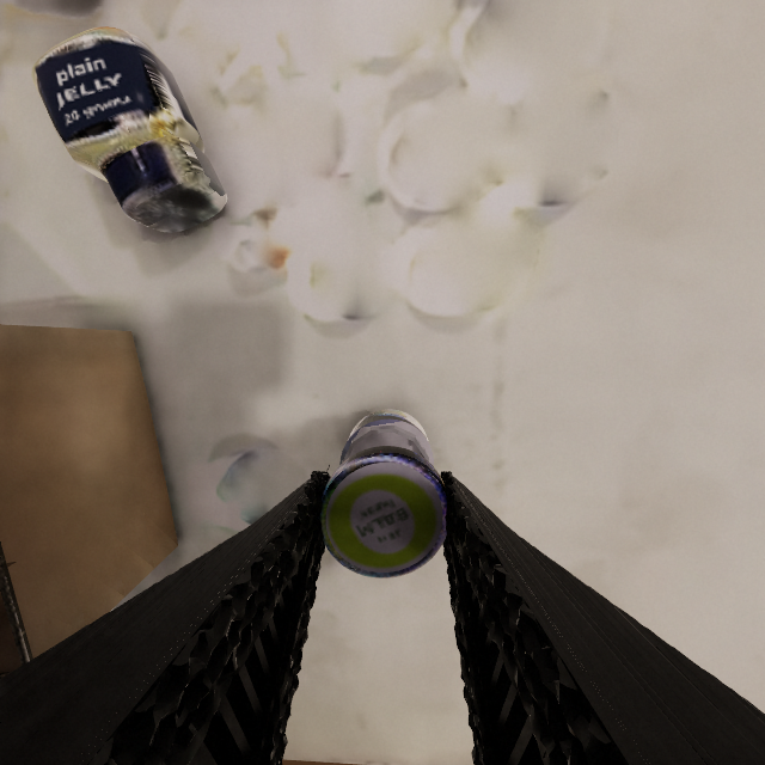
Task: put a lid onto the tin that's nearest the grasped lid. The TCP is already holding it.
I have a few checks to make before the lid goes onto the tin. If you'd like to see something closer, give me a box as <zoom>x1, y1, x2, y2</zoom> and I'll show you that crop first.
<zoom>260, 390, 460, 590</zoom>
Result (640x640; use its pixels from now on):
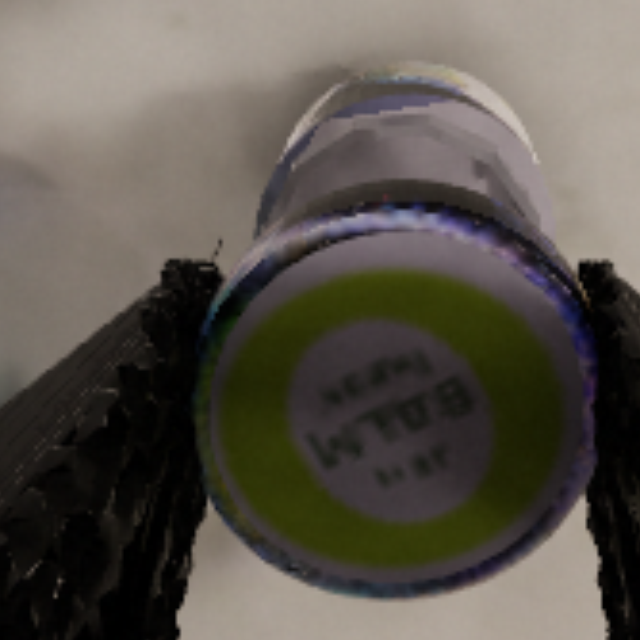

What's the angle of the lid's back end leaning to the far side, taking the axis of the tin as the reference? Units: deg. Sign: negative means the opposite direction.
-1

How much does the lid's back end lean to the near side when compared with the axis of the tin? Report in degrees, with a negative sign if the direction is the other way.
1

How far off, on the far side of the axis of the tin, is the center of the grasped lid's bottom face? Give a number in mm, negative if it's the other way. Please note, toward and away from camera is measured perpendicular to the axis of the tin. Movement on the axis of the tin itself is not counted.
2

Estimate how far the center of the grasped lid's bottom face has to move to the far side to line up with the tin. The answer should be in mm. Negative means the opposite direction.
-2
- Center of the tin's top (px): (402, 260)
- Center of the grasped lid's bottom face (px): (395, 372)
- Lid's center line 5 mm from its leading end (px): (394, 402)
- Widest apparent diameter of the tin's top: 283 px
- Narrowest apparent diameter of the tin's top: 262 px
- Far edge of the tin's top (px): (395, 391)
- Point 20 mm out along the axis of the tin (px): (397, 351)
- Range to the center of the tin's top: 11.4 cm
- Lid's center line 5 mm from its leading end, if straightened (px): (394, 403)
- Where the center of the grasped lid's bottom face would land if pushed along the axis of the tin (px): (400, 279)
